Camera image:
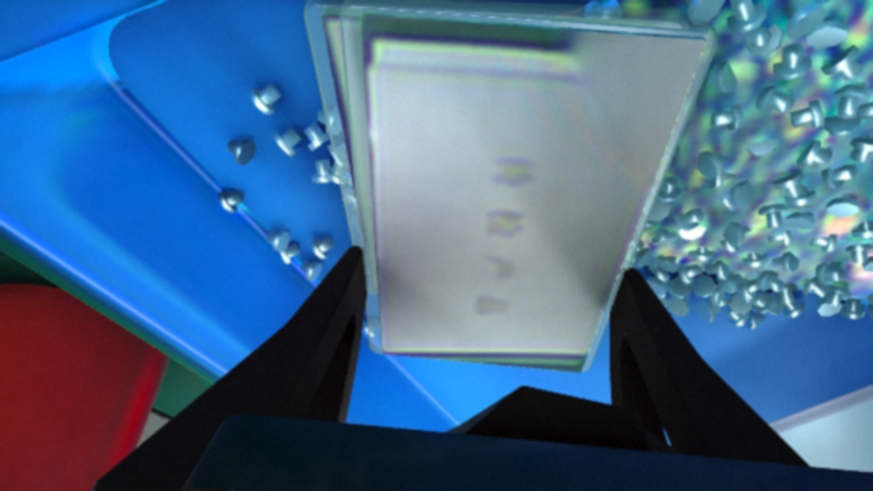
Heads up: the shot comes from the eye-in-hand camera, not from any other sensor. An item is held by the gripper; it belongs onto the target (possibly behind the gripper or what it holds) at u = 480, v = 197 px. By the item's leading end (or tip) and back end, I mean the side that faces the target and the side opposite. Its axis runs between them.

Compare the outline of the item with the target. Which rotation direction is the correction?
Counterclockwise
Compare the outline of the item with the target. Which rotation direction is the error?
Clockwise
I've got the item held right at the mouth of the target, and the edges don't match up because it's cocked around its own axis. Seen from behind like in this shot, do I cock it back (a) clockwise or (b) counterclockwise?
b
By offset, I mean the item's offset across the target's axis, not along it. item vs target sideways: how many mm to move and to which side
4 mm, left
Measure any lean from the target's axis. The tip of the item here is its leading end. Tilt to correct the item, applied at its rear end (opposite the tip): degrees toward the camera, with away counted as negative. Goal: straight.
-7°
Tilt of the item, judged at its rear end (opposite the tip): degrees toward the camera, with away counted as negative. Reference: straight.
7°
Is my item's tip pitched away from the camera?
Yes.
